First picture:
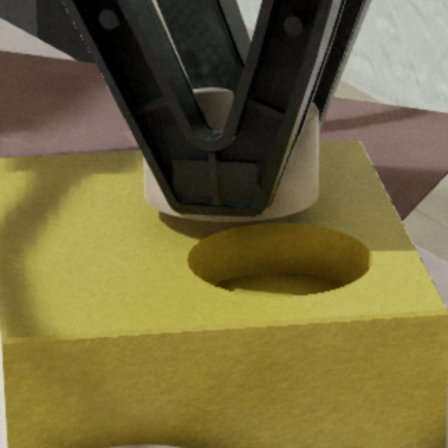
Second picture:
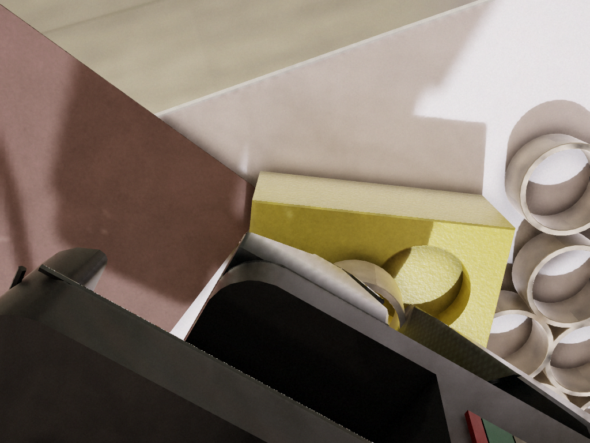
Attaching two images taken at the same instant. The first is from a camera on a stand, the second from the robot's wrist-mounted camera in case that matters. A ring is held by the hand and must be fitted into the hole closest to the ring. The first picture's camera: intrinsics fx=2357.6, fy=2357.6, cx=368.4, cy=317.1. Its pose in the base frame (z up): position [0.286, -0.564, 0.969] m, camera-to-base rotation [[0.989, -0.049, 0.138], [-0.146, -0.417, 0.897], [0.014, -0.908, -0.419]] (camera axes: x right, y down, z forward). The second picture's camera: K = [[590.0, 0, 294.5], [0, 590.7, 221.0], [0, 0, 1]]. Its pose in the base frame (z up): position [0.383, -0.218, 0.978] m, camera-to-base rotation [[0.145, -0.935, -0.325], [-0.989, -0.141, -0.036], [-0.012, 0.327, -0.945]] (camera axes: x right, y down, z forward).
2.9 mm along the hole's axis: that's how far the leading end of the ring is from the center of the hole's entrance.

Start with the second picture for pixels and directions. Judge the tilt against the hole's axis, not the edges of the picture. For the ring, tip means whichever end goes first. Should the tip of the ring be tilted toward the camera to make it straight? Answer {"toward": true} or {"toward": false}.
{"toward": true}
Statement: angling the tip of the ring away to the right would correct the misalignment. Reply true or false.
false
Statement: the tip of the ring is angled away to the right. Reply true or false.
true
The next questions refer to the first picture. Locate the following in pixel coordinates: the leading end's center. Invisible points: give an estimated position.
(231,195)
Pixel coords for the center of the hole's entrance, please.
(280,258)
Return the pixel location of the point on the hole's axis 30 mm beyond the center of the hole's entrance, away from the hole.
(279,56)
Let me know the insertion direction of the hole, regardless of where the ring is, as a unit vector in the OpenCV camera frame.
[-0.01, 0.91, 0.42]
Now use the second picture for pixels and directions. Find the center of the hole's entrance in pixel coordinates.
(420,291)
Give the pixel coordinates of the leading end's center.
(353,305)
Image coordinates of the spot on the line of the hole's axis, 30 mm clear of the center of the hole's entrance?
(447,352)
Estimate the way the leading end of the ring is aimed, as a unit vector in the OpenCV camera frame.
[0.08, -0.31, 0.95]
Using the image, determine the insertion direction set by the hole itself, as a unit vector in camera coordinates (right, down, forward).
[0.01, -0.33, 0.95]
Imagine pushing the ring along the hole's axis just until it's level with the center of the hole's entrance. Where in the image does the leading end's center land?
(352,300)
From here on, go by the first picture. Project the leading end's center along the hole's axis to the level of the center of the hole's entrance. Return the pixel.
(231,213)
